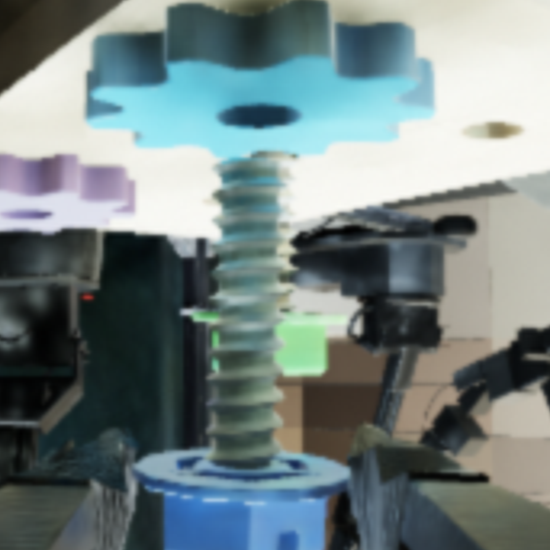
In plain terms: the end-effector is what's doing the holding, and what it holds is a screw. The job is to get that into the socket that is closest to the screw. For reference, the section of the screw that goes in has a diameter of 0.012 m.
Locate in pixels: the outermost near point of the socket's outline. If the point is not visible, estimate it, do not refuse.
x=259, y=104
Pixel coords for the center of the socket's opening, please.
x=259, y=117
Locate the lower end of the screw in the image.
x=247, y=160
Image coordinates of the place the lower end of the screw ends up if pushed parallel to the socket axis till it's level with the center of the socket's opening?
x=246, y=117
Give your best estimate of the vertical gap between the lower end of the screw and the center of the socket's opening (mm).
6.9 mm
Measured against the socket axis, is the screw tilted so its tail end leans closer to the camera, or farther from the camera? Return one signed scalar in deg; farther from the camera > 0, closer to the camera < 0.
+4.8
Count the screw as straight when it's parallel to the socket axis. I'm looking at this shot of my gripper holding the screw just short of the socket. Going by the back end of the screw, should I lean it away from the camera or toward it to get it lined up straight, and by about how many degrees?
Toward the camera, 4.8°
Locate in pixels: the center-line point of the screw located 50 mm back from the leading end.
x=239, y=486
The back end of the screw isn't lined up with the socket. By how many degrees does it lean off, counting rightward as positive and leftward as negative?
-2.2°
